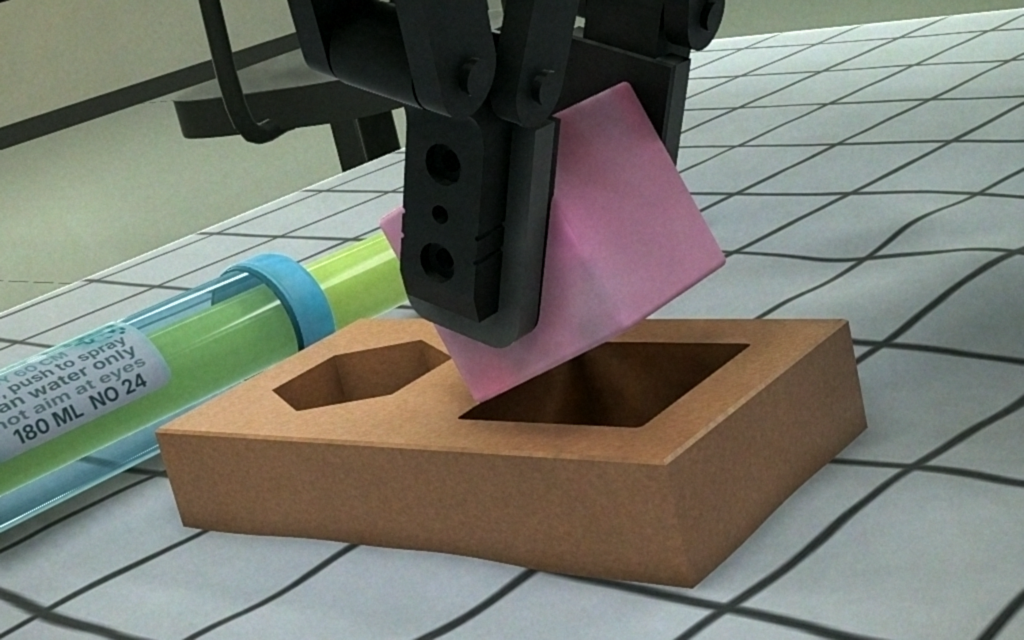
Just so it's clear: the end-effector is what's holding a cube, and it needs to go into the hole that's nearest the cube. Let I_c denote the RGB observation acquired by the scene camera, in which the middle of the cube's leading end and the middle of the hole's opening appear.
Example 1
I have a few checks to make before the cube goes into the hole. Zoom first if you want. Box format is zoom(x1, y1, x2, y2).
zoom(390, 20, 940, 570)
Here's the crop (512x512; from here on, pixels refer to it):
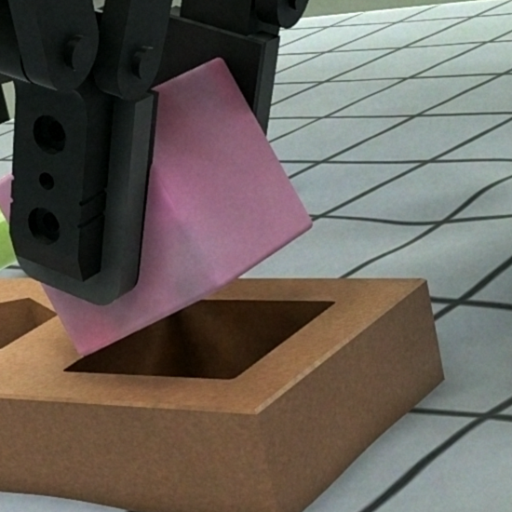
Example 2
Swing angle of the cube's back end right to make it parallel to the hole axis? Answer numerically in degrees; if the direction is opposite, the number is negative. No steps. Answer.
16.7
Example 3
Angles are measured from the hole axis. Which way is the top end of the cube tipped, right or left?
It's tipped left.
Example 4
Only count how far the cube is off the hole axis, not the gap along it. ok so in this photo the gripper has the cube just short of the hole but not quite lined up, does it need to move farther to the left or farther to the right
farther to the left
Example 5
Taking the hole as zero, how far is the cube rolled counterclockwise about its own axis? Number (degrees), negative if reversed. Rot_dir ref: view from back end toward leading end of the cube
2.0
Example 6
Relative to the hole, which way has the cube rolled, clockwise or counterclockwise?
Counterclockwise
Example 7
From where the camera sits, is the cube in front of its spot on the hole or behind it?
in front
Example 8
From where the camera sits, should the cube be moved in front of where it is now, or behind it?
behind
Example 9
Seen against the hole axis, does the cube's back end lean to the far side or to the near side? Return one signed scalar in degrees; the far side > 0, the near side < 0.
13.4
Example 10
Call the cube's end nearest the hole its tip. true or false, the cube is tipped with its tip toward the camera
true
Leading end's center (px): [198, 292]
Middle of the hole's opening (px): [200, 335]
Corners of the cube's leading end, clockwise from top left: [78, 359], [180, 293], [318, 224], [220, 290]
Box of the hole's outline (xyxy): [60, 299, 339, 379]
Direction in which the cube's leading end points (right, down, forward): [0.49, 0.87, 0.03]
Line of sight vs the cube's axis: 86.5 deg
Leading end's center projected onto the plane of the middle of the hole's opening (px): [208, 336]
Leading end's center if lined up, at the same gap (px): [190, 292]
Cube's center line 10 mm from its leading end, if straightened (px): [186, 238]
